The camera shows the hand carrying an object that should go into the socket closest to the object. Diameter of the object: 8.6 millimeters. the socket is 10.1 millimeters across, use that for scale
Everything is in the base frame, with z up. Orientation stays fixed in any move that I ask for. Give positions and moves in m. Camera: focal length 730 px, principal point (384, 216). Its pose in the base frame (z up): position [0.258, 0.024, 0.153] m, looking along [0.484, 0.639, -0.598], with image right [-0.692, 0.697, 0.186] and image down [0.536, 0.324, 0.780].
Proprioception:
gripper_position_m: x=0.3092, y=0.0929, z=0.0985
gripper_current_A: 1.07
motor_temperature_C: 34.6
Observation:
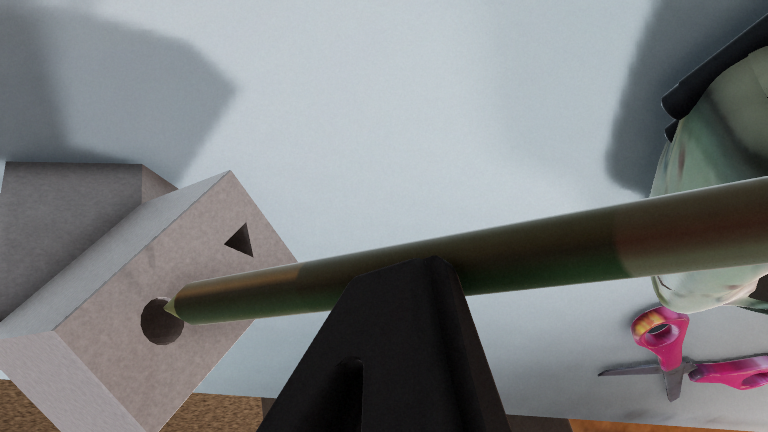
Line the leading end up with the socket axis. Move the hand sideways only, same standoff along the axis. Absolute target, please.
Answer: x=0.3101, y=0.0943, z=0.1006
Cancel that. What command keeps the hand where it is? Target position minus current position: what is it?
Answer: x=0.0000, y=0.0000, z=0.0000
